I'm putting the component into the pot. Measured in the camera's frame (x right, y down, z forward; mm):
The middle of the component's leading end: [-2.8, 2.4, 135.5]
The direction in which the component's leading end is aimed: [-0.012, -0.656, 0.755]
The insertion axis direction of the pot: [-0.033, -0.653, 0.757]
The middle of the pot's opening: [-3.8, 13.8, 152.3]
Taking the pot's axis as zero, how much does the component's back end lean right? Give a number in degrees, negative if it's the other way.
-1

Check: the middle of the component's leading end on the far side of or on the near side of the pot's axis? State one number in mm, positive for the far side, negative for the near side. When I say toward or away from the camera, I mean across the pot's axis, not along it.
-20

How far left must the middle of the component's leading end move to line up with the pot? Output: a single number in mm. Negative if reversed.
1
